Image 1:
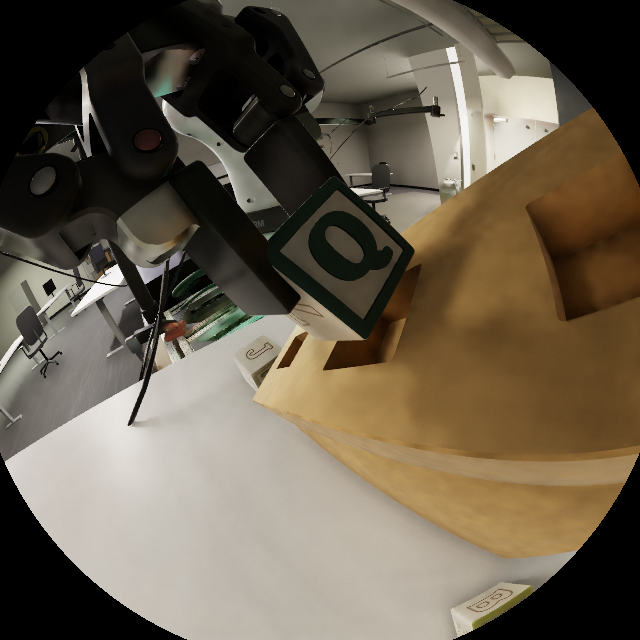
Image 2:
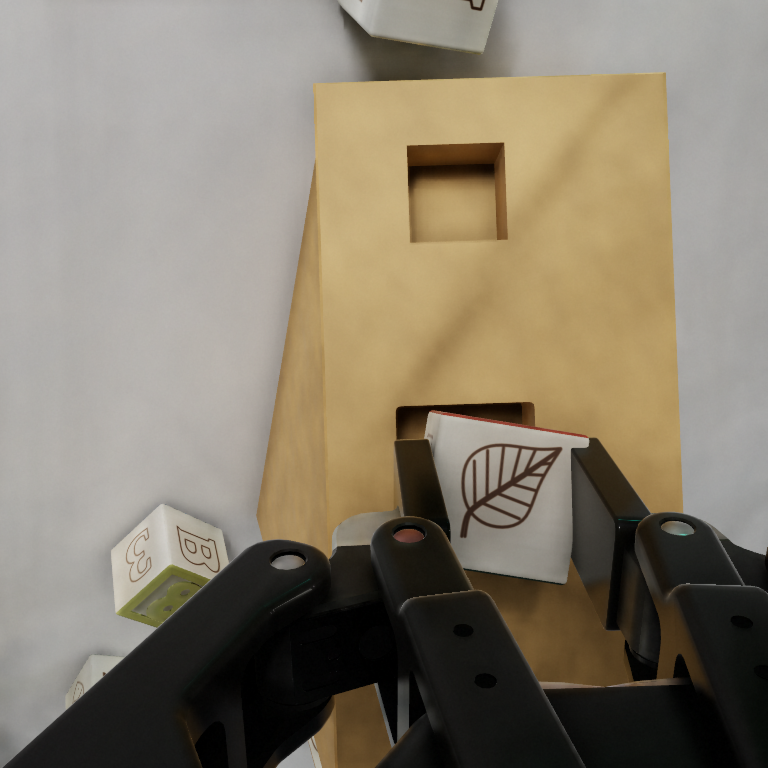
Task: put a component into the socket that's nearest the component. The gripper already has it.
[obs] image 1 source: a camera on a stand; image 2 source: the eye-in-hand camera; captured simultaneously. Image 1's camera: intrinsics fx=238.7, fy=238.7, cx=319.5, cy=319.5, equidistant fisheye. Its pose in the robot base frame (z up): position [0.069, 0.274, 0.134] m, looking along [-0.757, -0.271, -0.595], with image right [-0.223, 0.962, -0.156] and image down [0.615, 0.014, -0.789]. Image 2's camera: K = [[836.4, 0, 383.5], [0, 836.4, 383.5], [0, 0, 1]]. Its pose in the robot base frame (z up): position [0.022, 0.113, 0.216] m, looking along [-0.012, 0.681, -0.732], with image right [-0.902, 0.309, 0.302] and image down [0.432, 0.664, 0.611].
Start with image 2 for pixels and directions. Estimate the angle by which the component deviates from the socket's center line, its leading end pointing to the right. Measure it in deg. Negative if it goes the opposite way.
-1
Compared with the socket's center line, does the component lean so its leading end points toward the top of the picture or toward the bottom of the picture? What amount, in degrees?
0°
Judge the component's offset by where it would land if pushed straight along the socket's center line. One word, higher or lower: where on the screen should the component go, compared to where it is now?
higher
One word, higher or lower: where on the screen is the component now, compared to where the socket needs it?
lower
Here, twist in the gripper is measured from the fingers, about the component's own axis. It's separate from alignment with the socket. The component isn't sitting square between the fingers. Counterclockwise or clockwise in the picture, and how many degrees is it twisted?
Clockwise, 10°
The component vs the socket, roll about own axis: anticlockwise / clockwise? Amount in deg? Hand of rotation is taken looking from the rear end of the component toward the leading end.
clockwise, 11°
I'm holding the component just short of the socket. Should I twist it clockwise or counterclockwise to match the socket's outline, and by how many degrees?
Counterclockwise, 11 degrees.
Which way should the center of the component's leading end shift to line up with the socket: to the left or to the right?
left
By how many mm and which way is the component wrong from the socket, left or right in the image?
2.9 mm right
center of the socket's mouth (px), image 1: (370, 319)
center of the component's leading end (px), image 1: (364, 300)
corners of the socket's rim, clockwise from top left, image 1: (358, 297), (422, 261), (391, 361), (321, 371)
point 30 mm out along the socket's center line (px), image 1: (290, 256)
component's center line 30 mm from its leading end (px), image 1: (284, 233)
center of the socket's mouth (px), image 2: (467, 473)
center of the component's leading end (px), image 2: (481, 483)
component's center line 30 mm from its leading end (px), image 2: (504, 499)
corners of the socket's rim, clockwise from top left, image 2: (394, 406), (534, 401), (539, 541), (399, 545)
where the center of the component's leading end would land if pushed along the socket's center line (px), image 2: (479, 481)
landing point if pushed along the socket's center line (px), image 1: (377, 311)
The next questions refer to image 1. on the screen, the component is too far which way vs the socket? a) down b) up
b
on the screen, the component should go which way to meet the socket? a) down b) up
a
